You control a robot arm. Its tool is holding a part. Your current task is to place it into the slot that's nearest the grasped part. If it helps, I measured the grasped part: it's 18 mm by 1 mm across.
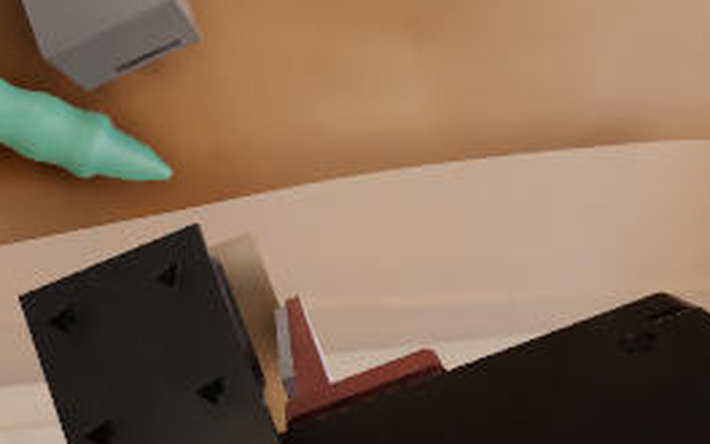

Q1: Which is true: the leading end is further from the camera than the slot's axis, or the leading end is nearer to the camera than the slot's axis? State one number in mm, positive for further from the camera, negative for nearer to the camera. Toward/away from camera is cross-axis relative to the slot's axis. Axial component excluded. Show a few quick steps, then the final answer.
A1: Leading end at (219, 243), slot at (146, 56)
Gap along the axis ≈ 55.8 mm
Pushed straight in, it lands at (149, 60)
Its miss has a component of 5.2 px further from the camera
Scale that way ≈ 1.52 px/mm
Offset = 5.2 / 1.52 = 3.4 mm
Answer: +3.4
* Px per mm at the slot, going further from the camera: 1.5
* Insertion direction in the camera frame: [-0.36, -0.92, 0.14]
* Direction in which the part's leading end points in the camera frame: [-0.36, -0.92, 0.14]
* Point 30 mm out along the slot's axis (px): (184, 154)
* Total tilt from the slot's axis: 0 deg
